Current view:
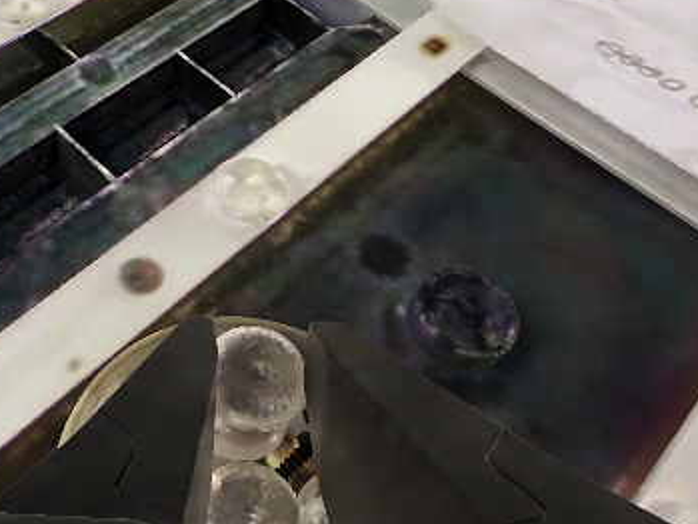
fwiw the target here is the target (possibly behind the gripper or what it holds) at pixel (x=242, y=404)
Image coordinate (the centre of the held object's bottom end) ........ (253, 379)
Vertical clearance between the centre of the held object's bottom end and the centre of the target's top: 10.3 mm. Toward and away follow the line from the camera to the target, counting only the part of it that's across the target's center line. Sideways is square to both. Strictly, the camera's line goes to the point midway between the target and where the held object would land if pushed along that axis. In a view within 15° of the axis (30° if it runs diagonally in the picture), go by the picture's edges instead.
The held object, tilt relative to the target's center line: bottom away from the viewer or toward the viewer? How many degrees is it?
Away, 6°
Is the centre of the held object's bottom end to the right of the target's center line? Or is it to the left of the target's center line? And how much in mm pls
0 mm
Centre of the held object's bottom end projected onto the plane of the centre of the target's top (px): (242, 404)
